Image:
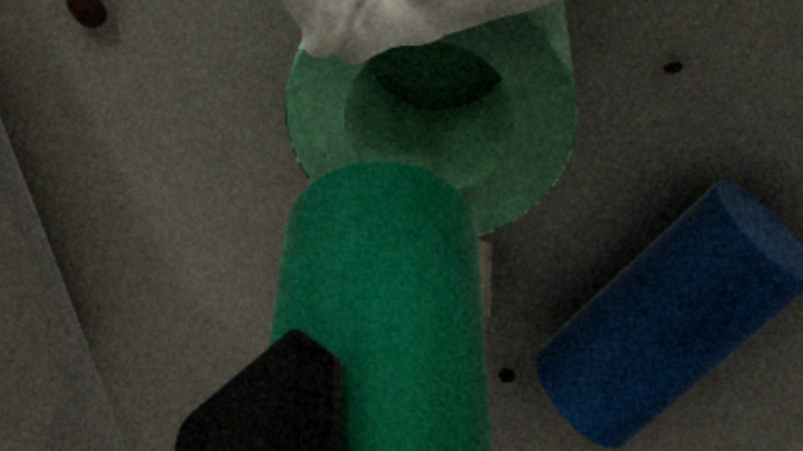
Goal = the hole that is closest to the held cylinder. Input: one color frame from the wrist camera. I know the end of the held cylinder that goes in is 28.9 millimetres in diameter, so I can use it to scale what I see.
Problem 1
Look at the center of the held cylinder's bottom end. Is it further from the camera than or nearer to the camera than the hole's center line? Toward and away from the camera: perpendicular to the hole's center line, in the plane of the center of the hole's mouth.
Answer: further
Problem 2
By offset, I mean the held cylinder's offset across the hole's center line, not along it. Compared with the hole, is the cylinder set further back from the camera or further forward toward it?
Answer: Further back
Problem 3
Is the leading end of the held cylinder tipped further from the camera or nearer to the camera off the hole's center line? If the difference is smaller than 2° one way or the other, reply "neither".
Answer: nearer
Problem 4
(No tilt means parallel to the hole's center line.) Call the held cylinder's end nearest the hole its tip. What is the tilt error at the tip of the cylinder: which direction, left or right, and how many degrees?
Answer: Left, 5°
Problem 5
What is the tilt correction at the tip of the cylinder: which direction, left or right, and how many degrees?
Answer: Right, 5°
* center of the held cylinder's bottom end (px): (381, 236)
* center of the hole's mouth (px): (429, 119)
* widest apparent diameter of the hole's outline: 171 px
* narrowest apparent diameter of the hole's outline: 150 px
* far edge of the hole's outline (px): (418, 192)
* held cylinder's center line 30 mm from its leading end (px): (376, 390)
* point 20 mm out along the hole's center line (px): (422, 177)
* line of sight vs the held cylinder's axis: 40°
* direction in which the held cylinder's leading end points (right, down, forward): [0.04, -0.51, 0.86]
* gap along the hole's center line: 34 mm
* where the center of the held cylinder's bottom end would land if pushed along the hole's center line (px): (399, 128)
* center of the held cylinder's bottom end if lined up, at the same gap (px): (416, 226)
